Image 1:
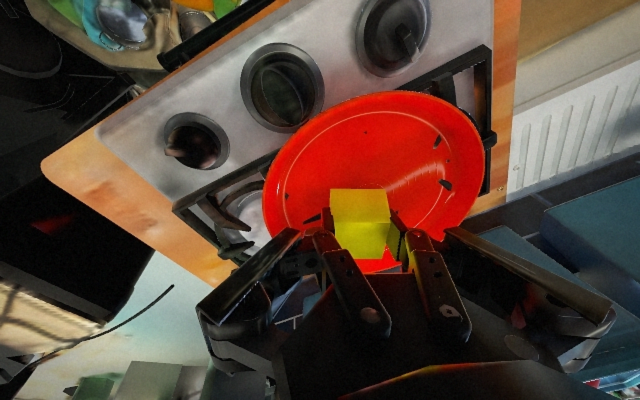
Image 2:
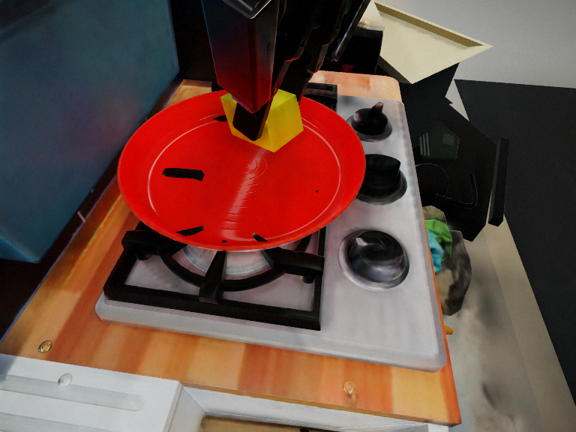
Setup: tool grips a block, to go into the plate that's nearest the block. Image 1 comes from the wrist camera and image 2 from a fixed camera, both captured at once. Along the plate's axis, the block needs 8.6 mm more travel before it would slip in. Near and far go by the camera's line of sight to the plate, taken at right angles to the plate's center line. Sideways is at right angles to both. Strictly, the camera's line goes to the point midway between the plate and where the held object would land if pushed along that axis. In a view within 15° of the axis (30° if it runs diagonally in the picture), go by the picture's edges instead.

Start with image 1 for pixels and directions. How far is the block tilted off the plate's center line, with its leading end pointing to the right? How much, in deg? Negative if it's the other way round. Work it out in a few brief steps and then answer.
Leading end at (355, 209)
20 mm back along its center line: (358, 227)
If it were straight, that would be at (361, 226)
The difference has a component of 2.8 px to the left
At about 1.41 px/mm, that's 2.8 / 1.41 = 2.0 mm
Its back end leans asin(2.0 / 20) = 6° that way, so its leading end points to the right
Answer: 6
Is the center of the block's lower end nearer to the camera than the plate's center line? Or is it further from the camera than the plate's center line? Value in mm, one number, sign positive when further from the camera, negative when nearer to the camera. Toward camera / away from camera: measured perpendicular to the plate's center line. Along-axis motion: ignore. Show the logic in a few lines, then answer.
Image 1: leading end at (355, 209), plate at (373, 209)
Image 2: leading end at (268, 132), plate at (244, 149)
Let g be the gap along the axis, d the offset away from image 1's camera, and s the offset to the right in image 1
s ≈ -13.4 mm
In image 1 it looks -5.8 mm out along the axis: 0.69 g + 0.72 d + 0.04 s = -5.8
In image 2 it looks 19.1 mm across the axis (right is positive): -0.95 d - 0.31 s = 19.1
Solving: g = 8.8 mm, d = -15.7 mm
Answer: -15.7
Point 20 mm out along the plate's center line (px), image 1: (380, 225)
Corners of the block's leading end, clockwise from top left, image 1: (330, 188), (385, 188), (376, 227), (328, 226)
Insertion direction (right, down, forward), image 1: [-0.10, -0.60, 0.79]
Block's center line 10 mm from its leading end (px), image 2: (268, 120)
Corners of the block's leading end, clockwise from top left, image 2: (231, 134), (263, 114), (303, 130), (274, 153)
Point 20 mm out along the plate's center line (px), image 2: (242, 127)
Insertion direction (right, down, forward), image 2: [-0.02, 0.64, 0.76]
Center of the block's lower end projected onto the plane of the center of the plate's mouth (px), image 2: (268, 141)
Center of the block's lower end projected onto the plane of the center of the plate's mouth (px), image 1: (352, 202)
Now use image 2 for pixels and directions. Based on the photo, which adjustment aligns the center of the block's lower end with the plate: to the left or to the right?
Left
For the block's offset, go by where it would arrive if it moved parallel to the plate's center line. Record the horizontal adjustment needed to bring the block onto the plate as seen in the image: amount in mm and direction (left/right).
18.7 mm left
